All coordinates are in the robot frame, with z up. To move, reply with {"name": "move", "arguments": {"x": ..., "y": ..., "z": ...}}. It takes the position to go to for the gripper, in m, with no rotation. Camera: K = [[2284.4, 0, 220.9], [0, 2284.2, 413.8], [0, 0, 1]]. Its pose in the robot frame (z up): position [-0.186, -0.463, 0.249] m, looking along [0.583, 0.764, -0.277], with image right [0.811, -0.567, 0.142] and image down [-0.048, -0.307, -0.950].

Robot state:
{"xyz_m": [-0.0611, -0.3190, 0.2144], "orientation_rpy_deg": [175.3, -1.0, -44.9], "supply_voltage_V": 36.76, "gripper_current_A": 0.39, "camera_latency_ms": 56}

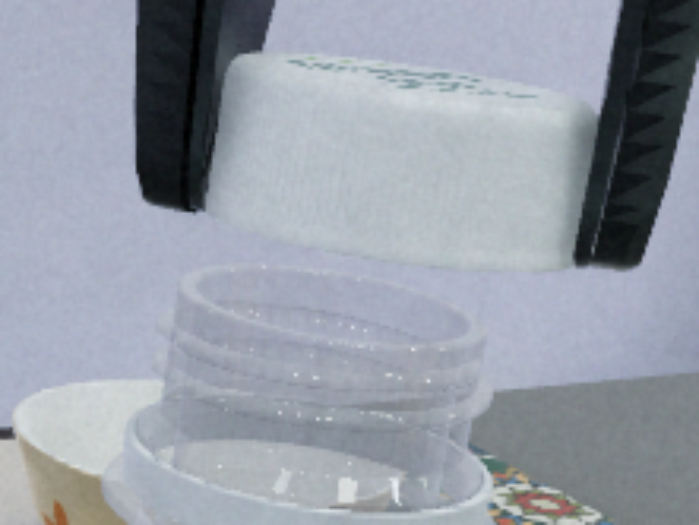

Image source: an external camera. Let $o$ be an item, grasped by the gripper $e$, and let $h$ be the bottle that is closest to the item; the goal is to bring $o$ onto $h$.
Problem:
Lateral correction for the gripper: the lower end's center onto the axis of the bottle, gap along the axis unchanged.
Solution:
{"name": "move", "arguments": {"x": -0.0669, "y": -0.3202, "z": 0.2144}}

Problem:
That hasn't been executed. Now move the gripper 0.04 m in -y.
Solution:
{"name": "move", "arguments": {"x": -0.0611, "y": -0.3590, "z": 0.2144}}
